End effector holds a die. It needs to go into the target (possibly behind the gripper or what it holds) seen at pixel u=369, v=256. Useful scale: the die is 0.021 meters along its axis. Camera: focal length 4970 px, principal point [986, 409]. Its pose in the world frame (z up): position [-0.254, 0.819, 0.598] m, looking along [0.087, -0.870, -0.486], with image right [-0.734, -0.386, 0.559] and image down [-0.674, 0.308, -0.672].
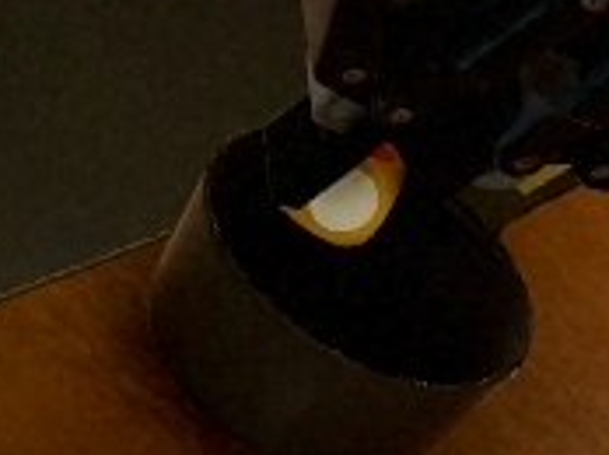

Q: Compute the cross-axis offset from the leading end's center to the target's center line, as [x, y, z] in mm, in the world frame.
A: [-12.9, -7.7, 0.0]

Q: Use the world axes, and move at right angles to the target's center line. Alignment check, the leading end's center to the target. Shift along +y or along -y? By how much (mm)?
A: 8 mm -y

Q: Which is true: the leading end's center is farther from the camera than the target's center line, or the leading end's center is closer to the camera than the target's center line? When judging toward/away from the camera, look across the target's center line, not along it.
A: closer

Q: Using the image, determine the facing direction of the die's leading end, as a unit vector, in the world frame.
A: [-0.10, 0.22, -0.97]

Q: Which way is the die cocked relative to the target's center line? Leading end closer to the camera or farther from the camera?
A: closer
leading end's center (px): [315, 219]
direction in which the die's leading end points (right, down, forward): [-0.56, 0.78, 0.27]
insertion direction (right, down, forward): [-0.56, 0.67, 0.49]
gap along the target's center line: 2 mm
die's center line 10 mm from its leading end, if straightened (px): [337, 188]
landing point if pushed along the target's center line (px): [309, 227]
